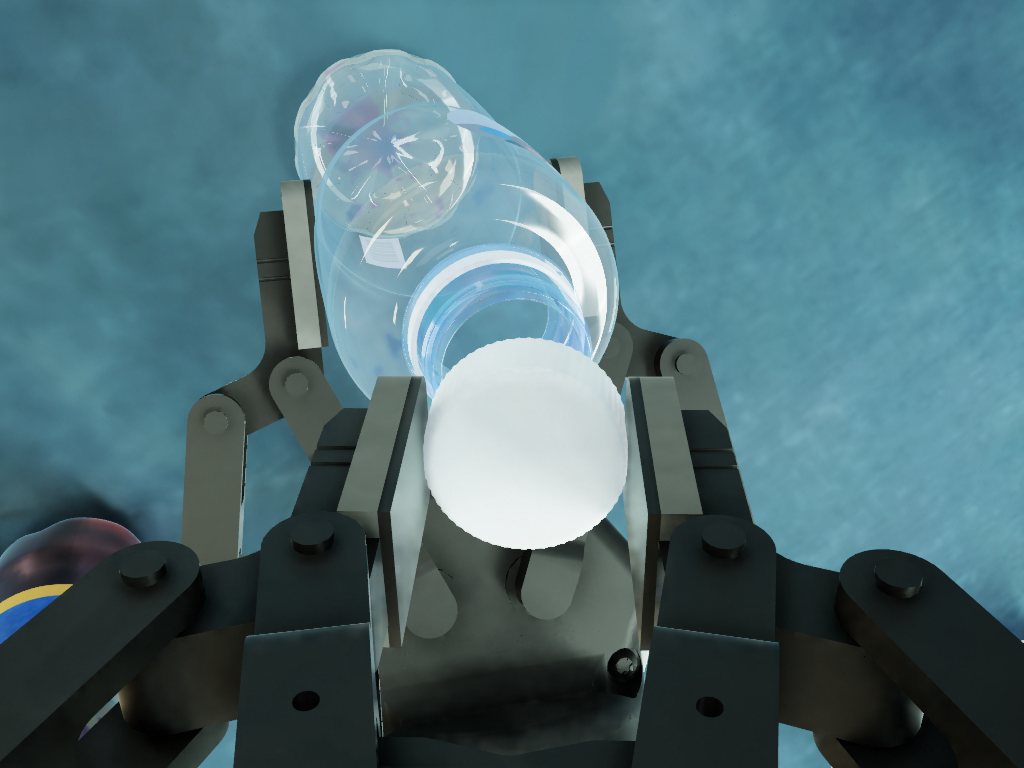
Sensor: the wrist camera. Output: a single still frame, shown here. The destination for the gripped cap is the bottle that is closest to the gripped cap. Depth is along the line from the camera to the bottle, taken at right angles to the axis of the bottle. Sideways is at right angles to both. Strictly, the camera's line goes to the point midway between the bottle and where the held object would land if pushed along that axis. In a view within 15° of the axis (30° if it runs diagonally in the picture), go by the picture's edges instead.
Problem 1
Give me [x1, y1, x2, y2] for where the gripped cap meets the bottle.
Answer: [320, 240, 660, 580]
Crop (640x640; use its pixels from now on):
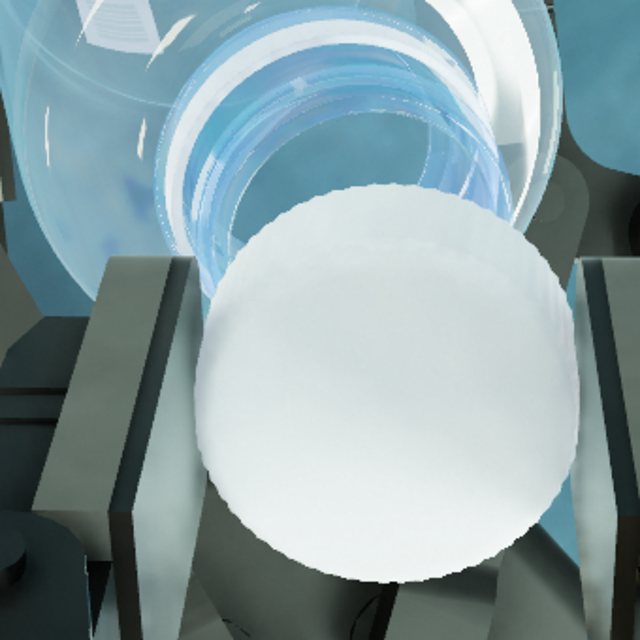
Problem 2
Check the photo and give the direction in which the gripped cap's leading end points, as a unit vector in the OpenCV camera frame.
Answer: [0.04, -0.41, 0.91]
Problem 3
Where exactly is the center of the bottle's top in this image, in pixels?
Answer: (365, 241)
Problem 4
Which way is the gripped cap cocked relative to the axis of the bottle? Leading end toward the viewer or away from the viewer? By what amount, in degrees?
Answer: away, 7 deg
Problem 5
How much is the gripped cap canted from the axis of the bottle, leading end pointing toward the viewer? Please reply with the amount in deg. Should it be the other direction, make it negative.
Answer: -7
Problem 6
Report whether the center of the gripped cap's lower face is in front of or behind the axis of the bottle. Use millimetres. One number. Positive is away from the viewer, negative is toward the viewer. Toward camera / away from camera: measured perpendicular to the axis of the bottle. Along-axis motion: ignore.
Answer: 4.8
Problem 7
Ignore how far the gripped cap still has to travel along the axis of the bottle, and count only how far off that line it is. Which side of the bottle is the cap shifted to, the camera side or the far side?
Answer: The far side, 4.8 mm.
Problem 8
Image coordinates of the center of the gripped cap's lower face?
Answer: (390, 356)
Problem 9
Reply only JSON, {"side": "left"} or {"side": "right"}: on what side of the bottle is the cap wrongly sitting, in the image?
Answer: {"side": "left"}
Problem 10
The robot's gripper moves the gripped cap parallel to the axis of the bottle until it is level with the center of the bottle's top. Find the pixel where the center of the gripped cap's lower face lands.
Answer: (360, 299)
